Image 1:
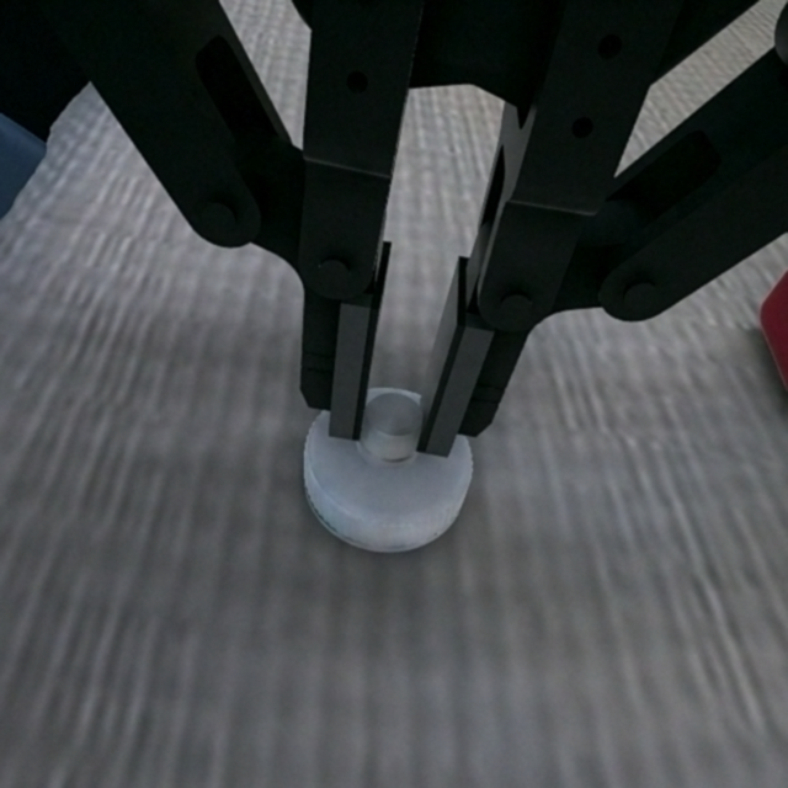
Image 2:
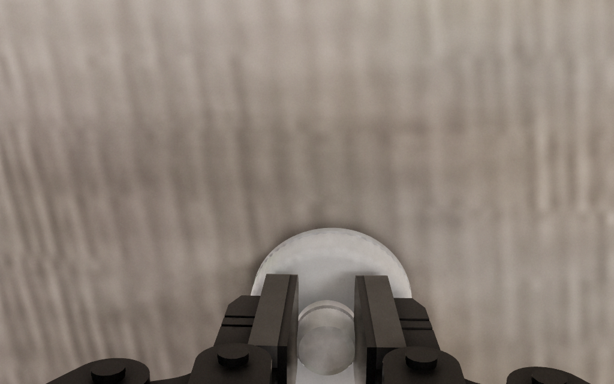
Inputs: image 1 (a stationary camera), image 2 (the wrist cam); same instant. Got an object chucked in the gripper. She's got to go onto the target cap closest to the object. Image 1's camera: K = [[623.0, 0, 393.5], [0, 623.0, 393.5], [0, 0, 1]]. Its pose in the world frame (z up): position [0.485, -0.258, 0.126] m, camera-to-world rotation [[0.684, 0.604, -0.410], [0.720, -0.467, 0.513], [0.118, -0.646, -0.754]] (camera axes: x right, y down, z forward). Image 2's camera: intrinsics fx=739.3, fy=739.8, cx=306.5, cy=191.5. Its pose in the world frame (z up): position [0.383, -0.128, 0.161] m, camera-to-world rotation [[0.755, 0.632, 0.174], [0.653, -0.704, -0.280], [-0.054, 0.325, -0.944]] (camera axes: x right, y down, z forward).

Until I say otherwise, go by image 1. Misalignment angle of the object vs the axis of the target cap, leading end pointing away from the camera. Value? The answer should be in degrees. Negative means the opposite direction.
-1.6
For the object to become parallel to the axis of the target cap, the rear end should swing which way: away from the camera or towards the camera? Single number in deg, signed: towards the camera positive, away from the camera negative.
1.6
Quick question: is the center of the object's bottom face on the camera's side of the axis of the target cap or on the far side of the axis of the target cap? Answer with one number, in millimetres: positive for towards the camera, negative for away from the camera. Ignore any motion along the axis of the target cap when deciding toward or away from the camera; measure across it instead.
0
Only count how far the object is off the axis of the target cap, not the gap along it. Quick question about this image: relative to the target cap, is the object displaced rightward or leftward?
It's displaced leftward.
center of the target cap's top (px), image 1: (390, 447)
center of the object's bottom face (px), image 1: (388, 443)
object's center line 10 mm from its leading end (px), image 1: (394, 415)
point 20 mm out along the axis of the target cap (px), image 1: (401, 389)
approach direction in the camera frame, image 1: [-0.12, 0.65, 0.75]
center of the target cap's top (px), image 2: (329, 326)
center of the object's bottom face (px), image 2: (326, 328)
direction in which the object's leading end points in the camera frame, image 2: [0.04, -0.30, 0.95]
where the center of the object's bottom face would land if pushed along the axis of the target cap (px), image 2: (327, 325)
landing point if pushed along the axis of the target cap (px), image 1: (387, 447)
